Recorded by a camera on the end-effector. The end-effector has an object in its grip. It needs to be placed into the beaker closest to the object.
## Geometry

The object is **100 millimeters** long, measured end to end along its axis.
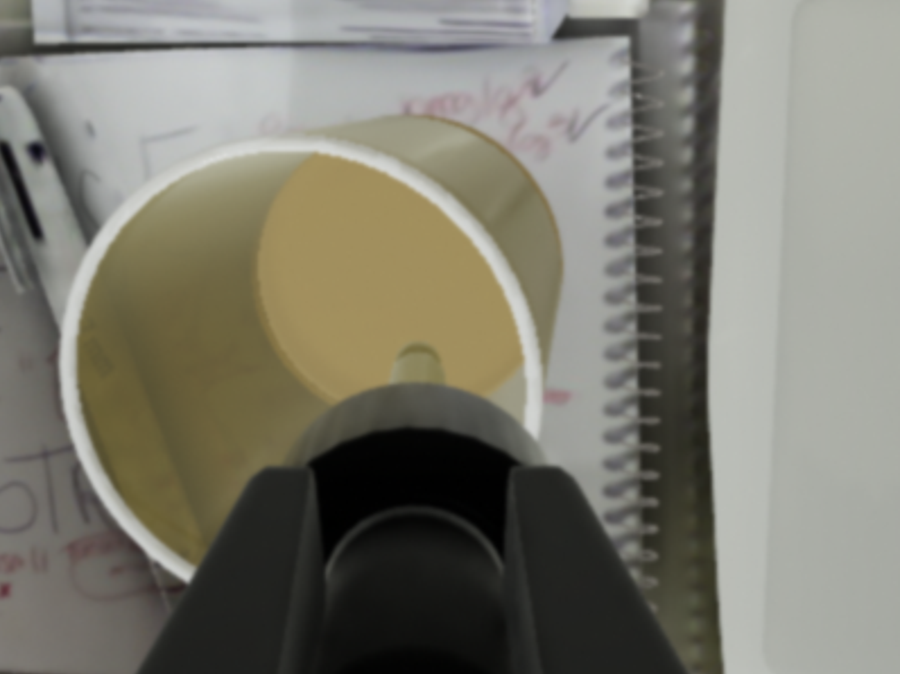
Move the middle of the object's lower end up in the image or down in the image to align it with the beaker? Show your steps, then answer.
Leading end at (418, 360), beaker at (290, 385)
Gap along the axis ≈ 0.9 mm
Pushed straight in, it lands at (419, 358)
Its miss has a component of 33.3 px up in the image
Scale that way ≈ 7.36 px/mm
Offset = 33.3 / 7.36 = 4.5 mm
Answer: down
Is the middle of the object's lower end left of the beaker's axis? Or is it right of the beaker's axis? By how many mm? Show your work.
Leading end at (418, 360), beaker at (290, 385)
Gap along the axis ≈ 0.9 mm
Pushed straight in, it lands at (419, 358)
Its miss has a component of 129.0 px right
Scale that way ≈ 7.42 px/mm
Offset = 129.0 / 7.42 = 17.4 mm
Answer: 17.4 mm right
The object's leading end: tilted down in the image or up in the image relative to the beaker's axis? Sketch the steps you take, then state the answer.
Leading end at (418, 360)
50 mm back along its center line: (416, 480)
If it were straight, that would be at (329, 495)
The difference has a component of 18.0 px up in the image
At about 10.85 px/mm, that's 18.0 / 10.85 = 1.7 mm
Its back end leans asin(1.7 / 50) = 2° that way, so its leading end points down in the image
Answer: down
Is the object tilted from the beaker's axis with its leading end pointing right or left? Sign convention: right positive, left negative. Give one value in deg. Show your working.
Leading end at (418, 360)
50 mm back along its center line: (416, 480)
If it were straight, that would be at (329, 495)
The difference has a component of 85.9 px right
At about 11.18 px/mm, that's 85.9 / 11.18 = 7.7 mm
Its back end leans asin(7.7 / 50) = 9° that way, so its leading end points left
Answer: -9
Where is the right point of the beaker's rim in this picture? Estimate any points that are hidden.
(526, 397)
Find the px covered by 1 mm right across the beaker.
7.3
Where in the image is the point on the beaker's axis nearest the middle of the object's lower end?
(288, 387)
